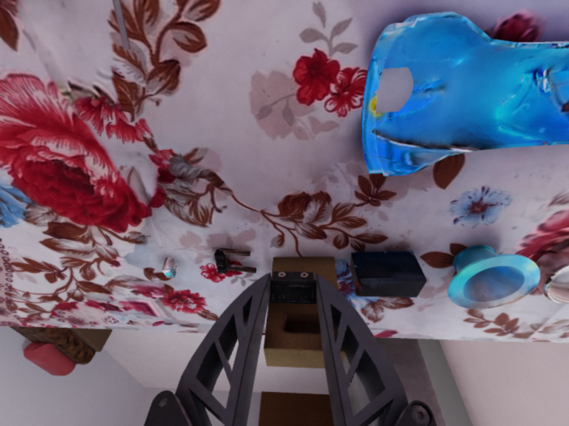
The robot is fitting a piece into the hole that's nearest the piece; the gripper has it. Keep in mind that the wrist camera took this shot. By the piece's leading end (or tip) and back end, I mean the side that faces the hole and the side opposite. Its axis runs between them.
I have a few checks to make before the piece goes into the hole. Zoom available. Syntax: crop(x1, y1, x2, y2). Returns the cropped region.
crop(240, 240, 350, 350)
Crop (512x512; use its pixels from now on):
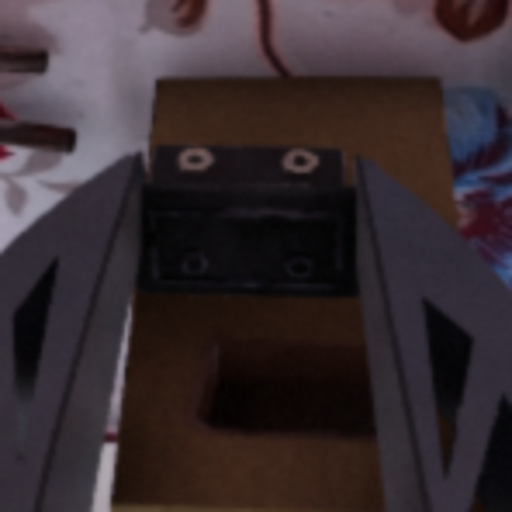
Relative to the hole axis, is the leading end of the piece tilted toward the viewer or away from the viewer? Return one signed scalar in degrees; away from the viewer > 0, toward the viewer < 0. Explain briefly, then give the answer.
If it were straight, the piece would be seen about 32° from end-on
It's seen about 48° from end-on
Its back end leans 48 - 32 = 16° away from the viewer, so its leading end points toward the viewer
Answer: -16
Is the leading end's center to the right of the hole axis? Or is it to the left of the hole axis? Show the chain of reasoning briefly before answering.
Leading end at [248, 268], hole at [304, 387]
Gap along the axis ≈ 20.3 mm
Pushed straight in, it lands at [250, 357]
Its miss has a component of 53.4 px to the left
Scale that way ≈ 7.85 px/mm
Offset = 53.4 / 7.85 = 6.8 mm
Answer: Left
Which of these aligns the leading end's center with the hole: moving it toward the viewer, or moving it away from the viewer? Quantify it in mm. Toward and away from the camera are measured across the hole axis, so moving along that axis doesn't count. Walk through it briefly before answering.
Leading end at [248, 268], hole at [304, 387]
Gap along the axis ≈ 20.3 mm
Pushed straight in, it lands at [250, 357]
Its miss has a component of 29.5 px away from the viewer
Scale that way ≈ 7.44 px/mm
Offset = 29.5 / 7.44 = 4.0 mm
Answer: 4.0 mm toward
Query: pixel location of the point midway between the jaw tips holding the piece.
[246, 213]
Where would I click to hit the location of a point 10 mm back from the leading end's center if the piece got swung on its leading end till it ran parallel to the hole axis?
[246, 218]
